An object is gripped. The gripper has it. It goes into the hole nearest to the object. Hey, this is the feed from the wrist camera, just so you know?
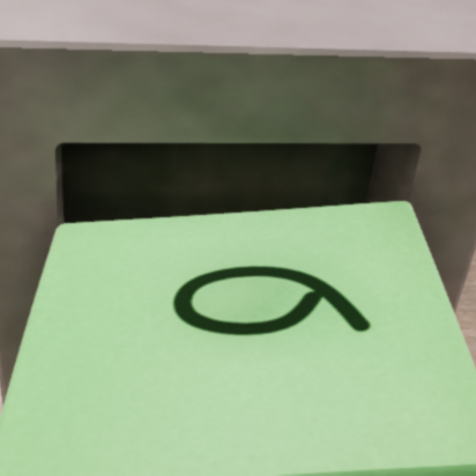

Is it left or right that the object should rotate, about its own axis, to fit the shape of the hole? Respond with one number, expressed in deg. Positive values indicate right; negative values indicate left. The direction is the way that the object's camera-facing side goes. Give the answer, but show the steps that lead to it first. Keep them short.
Across its leading end, its midline runs from [82, 352] to [401, 331]
Matched to the hole, that would run from [80, 336] to [398, 347]
So it's rolled about 7° left
=> 7

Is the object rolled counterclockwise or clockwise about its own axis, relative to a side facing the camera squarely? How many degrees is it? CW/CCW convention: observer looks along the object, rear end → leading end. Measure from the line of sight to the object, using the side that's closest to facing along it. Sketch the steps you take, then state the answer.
Across its leading end, its midline runs from [82, 352] to [401, 331]
Square to the camera, that would run from [82, 349] to [401, 333]
So it's rolled about 1° counterclockwise
=> 1° counterclockwise

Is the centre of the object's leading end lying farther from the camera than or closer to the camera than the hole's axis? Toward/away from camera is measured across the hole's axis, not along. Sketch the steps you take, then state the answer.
Leading end at [243, 341], hole at [231, 283]
Gap along the axis ≈ 11.4 mm
Pushed straight in, it lands at [236, 307]
Its miss has a component of 24.1 px farther from the camera
Scale that way ≈ 3.2 px/mm
Offset = 24.1 / 3.2 = 7.5 mm
=> farther

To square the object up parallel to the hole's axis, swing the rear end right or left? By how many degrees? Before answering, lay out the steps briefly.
Leading end at [243, 341]
30 mm back along its center line: [247, 443]
If it were straight, that would be at [265, 451]
The difference has a component of 15.8 px left
At about 5.22 px/mm, that's 15.8 / 5.22 = 3.0 mm
Its rear end leans asin(3.0 / 30) = 6° that way, so its leading end points right
=> 6° right

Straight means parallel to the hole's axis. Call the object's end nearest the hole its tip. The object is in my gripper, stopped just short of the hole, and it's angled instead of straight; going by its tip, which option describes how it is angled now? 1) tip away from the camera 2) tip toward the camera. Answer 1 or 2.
1

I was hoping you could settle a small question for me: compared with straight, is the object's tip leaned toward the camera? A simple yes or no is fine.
No
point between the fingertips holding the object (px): [249, 448]
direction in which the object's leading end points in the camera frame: [-0.06, -0.53, 0.85]
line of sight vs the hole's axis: 42°
